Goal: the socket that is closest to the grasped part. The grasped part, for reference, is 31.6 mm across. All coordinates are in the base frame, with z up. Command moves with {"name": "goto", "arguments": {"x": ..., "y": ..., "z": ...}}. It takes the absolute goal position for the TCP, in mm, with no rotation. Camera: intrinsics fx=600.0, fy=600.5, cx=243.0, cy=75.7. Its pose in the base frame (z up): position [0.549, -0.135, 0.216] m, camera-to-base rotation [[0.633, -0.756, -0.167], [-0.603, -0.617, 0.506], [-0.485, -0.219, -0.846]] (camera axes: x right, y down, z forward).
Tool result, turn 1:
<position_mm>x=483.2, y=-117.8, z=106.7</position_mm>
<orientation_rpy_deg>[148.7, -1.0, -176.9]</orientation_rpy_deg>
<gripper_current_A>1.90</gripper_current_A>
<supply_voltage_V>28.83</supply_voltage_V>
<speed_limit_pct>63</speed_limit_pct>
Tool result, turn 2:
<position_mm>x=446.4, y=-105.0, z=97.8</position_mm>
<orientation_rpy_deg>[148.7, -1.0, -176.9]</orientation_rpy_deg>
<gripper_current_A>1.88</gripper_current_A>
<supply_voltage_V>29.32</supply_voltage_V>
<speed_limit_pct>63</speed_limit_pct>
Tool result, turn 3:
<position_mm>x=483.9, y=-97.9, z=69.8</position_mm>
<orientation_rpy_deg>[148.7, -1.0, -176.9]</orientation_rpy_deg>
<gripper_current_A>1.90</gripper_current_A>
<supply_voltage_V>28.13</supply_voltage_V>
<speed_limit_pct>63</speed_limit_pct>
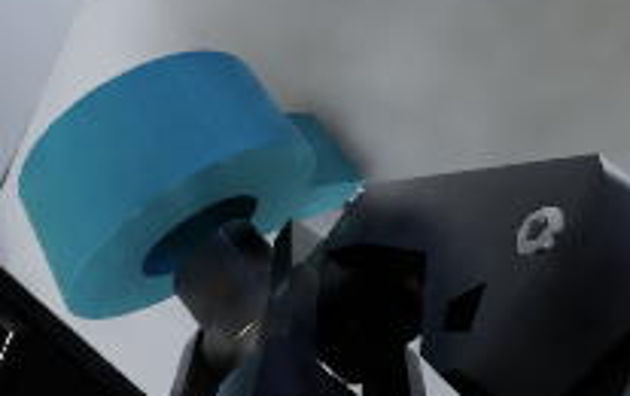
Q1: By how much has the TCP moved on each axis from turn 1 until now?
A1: x=0.7, y=19.9, z=-36.9

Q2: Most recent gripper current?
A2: 1.90 A
